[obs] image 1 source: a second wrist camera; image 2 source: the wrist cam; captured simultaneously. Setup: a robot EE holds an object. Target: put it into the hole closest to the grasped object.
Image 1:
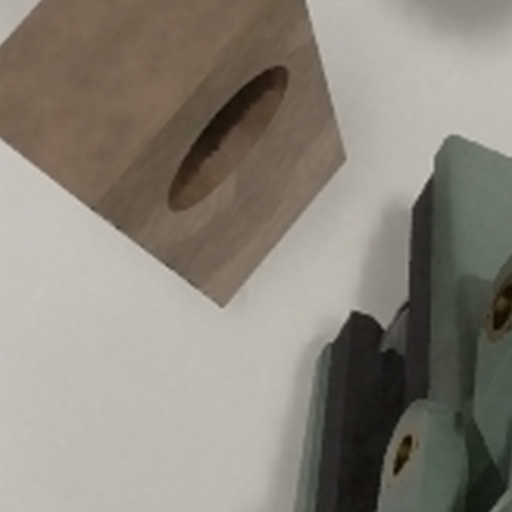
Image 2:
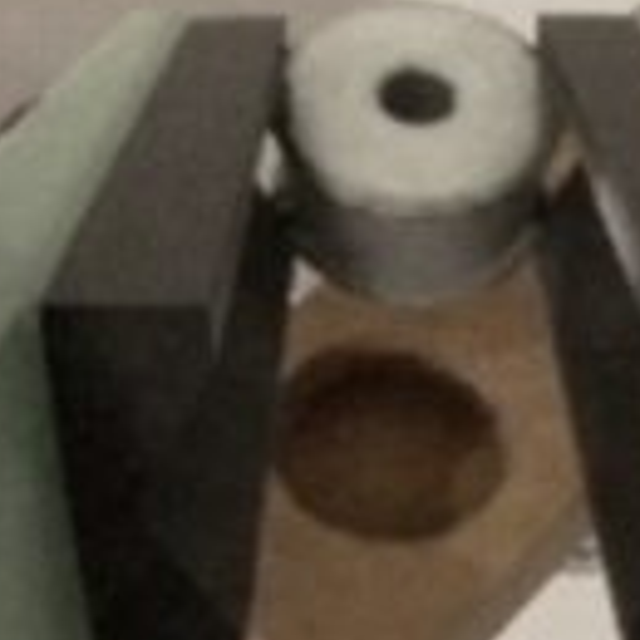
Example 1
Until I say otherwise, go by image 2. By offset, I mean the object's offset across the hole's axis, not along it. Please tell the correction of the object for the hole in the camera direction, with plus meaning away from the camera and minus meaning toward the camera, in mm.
-2.9 mm
